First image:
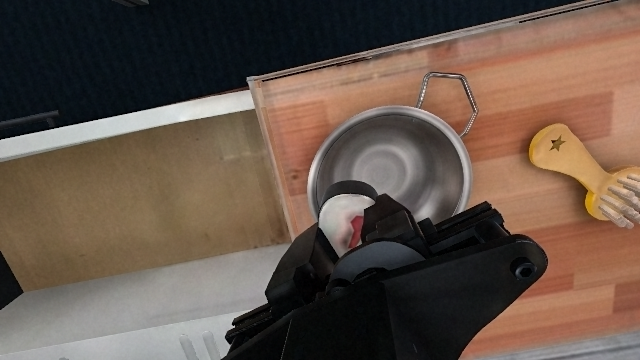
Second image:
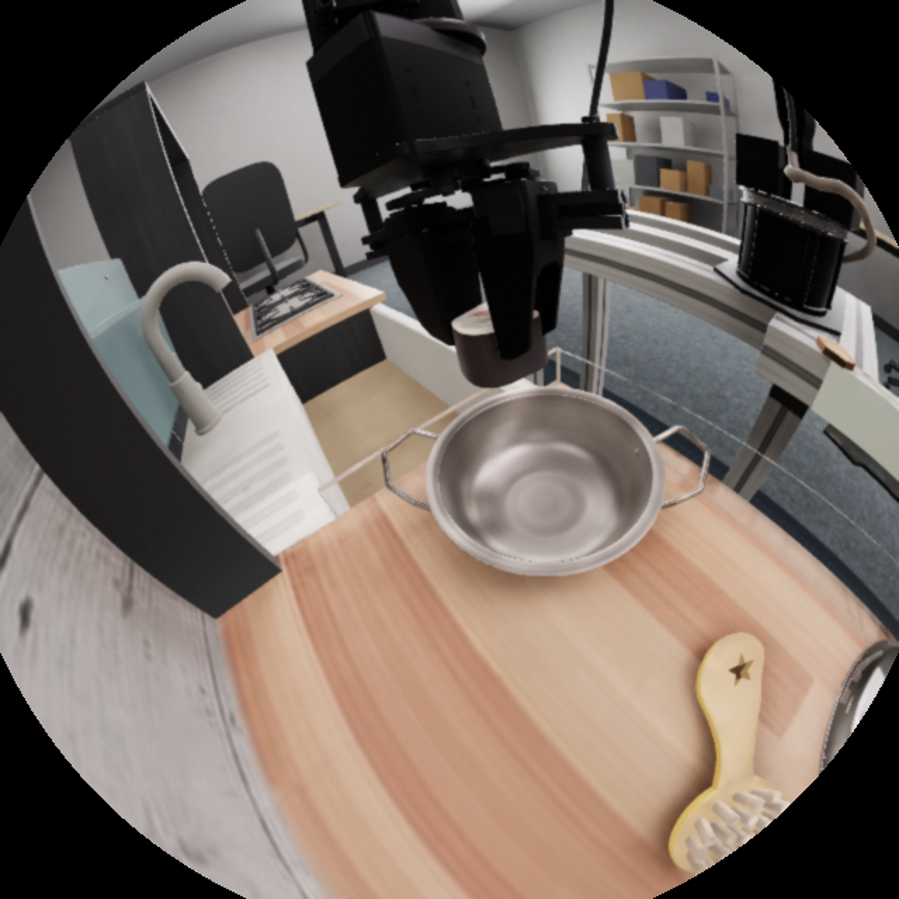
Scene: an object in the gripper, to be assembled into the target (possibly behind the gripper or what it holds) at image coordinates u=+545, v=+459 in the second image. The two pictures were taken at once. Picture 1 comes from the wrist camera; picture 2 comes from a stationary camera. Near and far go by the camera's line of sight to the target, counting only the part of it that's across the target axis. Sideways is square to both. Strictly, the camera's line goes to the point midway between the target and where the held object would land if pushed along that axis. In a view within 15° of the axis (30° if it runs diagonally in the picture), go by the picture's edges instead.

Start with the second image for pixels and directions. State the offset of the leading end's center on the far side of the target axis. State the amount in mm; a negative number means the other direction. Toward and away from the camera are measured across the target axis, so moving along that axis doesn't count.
21.2
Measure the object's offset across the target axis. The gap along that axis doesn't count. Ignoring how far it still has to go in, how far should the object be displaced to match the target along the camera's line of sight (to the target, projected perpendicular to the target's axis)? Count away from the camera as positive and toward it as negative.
-21.2 mm
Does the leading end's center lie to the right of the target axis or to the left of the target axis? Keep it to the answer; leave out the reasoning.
Left
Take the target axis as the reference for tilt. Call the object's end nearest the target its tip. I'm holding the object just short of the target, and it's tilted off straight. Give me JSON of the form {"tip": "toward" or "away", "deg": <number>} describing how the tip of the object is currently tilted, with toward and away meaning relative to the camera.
{"tip": "toward", "deg": 7}
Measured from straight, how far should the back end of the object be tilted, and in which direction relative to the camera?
7°, toward the camera
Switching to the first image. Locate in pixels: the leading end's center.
[352, 212]
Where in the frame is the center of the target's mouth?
[389, 189]
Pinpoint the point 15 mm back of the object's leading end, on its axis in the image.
[352, 225]
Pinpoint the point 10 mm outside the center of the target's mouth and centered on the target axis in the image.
[393, 195]
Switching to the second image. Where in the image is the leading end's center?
[505, 366]
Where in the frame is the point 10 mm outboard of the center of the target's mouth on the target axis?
[546, 440]
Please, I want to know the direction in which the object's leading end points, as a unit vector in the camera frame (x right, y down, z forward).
[0.23, 0.76, 0.60]
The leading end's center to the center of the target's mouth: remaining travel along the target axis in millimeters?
29.5 mm
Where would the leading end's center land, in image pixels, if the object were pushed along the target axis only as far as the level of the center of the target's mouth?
[511, 424]
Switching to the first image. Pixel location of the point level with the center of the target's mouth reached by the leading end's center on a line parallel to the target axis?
[346, 192]
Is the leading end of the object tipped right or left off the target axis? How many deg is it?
6 deg right
